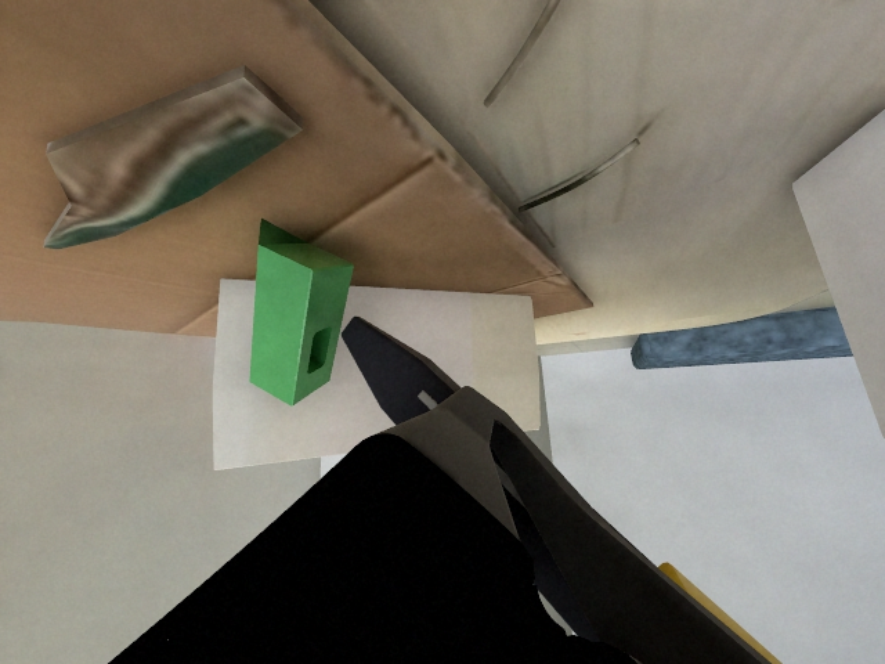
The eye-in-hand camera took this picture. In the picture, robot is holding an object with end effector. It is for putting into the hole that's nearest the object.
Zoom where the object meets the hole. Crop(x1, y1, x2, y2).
crop(290, 190, 500, 400)
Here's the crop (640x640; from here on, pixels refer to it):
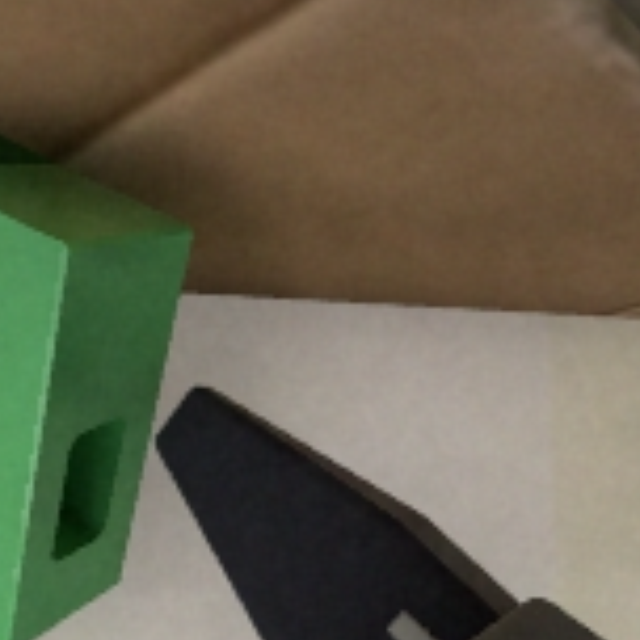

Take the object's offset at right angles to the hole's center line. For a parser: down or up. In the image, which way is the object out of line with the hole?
up

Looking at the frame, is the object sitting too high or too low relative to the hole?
Too high

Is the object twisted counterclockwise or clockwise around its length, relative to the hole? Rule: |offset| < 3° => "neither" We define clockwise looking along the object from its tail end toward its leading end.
clockwise

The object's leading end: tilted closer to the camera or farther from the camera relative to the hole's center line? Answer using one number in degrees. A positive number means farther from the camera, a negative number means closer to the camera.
2

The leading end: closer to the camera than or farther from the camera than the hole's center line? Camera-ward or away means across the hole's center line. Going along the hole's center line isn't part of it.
closer

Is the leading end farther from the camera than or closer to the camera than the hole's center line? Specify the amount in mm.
5 mm closer

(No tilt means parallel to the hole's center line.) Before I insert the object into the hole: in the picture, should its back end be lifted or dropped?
Lifted

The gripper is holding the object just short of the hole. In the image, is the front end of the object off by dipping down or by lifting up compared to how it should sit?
up

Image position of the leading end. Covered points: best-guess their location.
[177, 411]

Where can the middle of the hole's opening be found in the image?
[89, 489]

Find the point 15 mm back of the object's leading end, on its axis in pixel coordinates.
[274, 510]

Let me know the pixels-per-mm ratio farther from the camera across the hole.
4.9

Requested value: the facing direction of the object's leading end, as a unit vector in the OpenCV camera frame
[-0.72, -0.65, 0.26]

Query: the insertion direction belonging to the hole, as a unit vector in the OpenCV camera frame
[-0.89, -0.42, 0.17]

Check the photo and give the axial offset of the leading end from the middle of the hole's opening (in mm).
7

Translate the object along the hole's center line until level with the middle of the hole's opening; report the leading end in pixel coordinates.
[124, 385]

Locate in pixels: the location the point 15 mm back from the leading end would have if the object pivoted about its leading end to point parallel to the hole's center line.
[303, 474]

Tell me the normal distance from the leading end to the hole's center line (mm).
12
